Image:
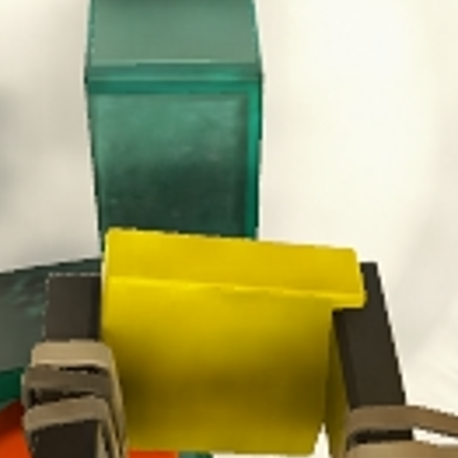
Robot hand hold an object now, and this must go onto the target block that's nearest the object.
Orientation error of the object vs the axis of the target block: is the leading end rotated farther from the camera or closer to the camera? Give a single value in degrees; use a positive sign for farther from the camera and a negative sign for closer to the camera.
-1

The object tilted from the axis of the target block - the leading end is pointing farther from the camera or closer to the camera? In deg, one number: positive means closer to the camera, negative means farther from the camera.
+1

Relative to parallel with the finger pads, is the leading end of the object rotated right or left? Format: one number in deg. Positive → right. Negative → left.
-1

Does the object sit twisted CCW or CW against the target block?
It sits twisted 8° CW.

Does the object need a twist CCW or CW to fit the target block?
It needs an 8° twist CCW.

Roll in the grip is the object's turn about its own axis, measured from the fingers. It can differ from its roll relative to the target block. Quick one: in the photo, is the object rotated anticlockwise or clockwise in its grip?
It's rotated clockwise in its grip.

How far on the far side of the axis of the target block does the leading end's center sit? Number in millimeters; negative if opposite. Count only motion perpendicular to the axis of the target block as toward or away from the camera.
+5

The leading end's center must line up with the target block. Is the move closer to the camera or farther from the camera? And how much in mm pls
Closer, 5 mm

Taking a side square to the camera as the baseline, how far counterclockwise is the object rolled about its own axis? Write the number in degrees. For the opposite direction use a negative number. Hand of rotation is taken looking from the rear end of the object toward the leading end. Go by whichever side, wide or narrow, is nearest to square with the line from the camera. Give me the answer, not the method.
-12
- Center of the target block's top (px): (177, 182)
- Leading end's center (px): (215, 325)
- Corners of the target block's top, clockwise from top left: (81, 76), (265, 74), (258, 271), (101, 275)
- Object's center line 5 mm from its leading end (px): (217, 352)
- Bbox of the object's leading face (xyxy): [88, 224, 357, 408]
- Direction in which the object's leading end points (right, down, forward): [-0.08, -0.72, 0.69]
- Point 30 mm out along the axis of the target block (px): (181, 329)
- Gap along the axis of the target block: 24 mm
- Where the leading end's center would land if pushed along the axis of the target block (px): (208, 208)
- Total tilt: 1°
